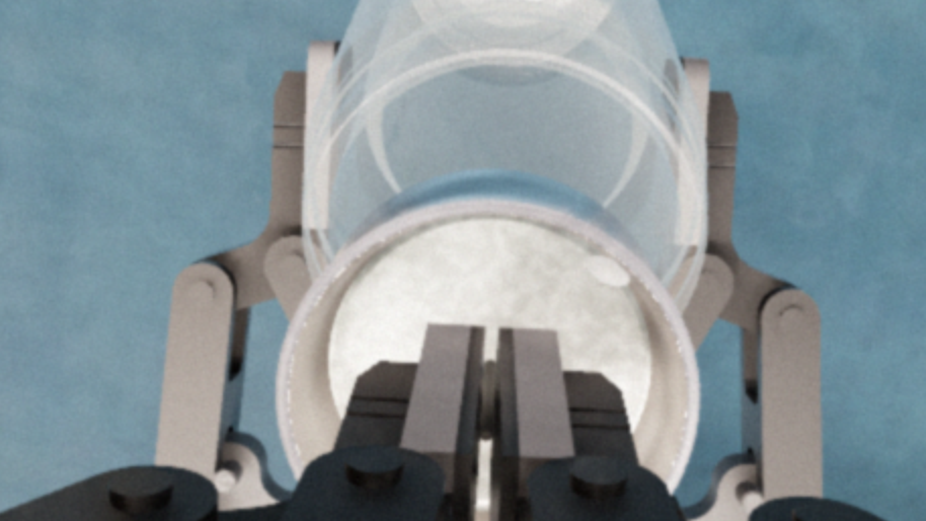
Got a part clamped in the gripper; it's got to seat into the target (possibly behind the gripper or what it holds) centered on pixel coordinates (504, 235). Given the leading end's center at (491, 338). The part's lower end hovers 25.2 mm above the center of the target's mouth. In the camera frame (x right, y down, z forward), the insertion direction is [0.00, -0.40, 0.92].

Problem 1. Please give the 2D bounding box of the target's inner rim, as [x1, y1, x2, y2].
[325, 63, 684, 389]
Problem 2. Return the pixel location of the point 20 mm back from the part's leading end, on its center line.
(488, 399)
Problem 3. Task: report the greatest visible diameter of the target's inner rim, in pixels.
359
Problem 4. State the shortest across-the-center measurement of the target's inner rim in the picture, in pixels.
321
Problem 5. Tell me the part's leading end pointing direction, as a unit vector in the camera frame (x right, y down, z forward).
[0.00, -0.27, 0.96]
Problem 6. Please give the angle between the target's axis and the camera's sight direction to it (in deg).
25
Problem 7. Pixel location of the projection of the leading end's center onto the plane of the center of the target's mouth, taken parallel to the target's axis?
(494, 257)
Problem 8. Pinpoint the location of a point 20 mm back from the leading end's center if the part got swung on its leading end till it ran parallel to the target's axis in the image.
(488, 419)
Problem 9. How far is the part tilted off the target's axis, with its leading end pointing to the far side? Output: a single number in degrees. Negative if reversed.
+8
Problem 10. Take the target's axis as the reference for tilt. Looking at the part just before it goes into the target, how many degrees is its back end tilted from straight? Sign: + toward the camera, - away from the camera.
+8°
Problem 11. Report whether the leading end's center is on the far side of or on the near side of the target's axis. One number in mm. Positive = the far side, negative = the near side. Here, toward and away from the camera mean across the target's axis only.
+3.7
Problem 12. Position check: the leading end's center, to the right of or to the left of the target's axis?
Left
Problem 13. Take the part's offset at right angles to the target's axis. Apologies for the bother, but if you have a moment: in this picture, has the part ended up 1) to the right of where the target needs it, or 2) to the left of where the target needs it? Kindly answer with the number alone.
2
